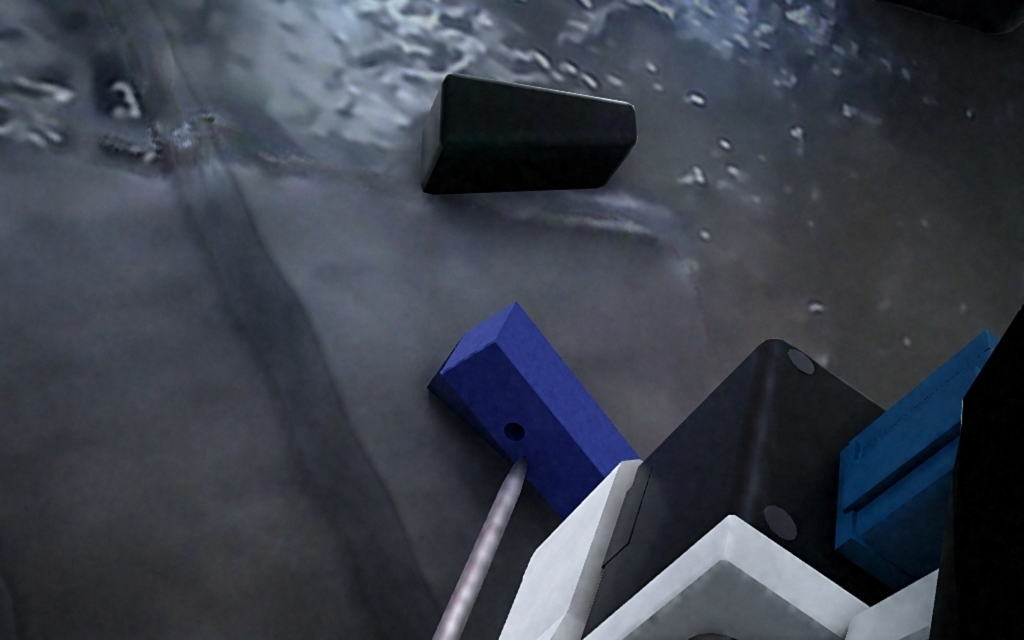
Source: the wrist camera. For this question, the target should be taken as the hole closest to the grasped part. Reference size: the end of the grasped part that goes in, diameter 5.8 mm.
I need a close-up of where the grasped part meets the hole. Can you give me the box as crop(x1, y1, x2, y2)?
crop(450, 400, 580, 530)
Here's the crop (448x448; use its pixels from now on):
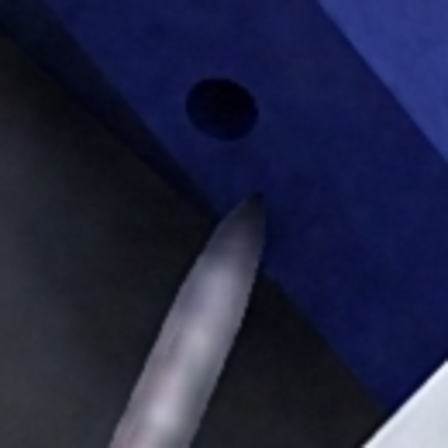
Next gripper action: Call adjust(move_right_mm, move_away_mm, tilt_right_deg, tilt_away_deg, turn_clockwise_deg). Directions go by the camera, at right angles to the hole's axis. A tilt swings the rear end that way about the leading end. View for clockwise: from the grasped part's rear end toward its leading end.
adjust(-5.9, -3.0, 1, 1, 0)
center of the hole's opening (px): (221,109)
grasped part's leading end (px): (256,198)
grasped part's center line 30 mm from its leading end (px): (167,408)
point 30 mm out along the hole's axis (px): (131,315)
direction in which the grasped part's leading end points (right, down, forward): [0.25, -0.43, 0.87]
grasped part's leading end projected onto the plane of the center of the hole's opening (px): (272,160)
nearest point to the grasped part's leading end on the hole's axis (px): (205,146)
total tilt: 1.4°
